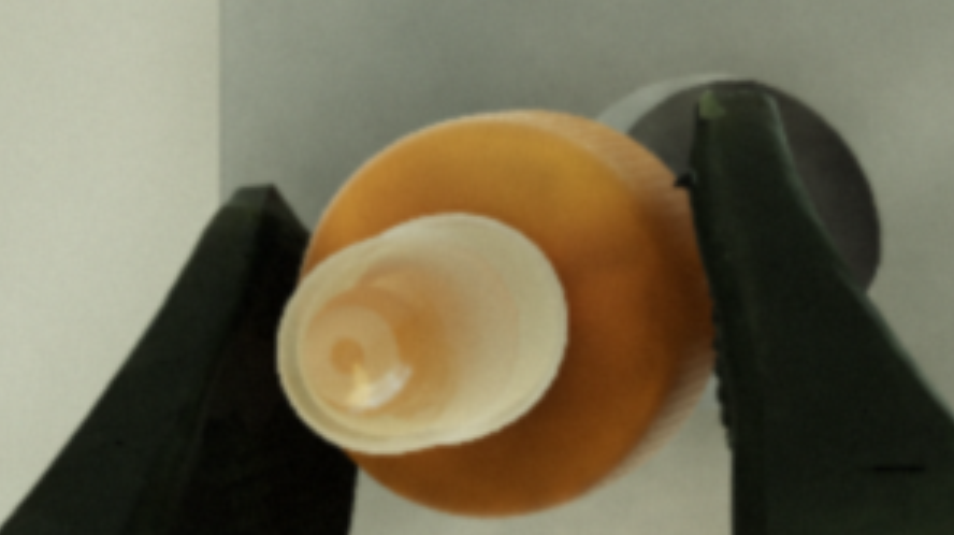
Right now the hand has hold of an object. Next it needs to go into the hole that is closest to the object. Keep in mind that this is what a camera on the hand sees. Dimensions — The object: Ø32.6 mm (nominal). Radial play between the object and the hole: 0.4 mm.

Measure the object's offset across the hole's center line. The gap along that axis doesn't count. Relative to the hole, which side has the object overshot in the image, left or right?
Left
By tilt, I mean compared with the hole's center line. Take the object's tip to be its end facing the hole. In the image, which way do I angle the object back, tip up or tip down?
Tip up
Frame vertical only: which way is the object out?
Toward the bottom
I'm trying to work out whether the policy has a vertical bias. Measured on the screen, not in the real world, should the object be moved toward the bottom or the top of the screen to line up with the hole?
Top
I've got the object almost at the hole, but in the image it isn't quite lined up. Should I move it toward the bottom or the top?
top
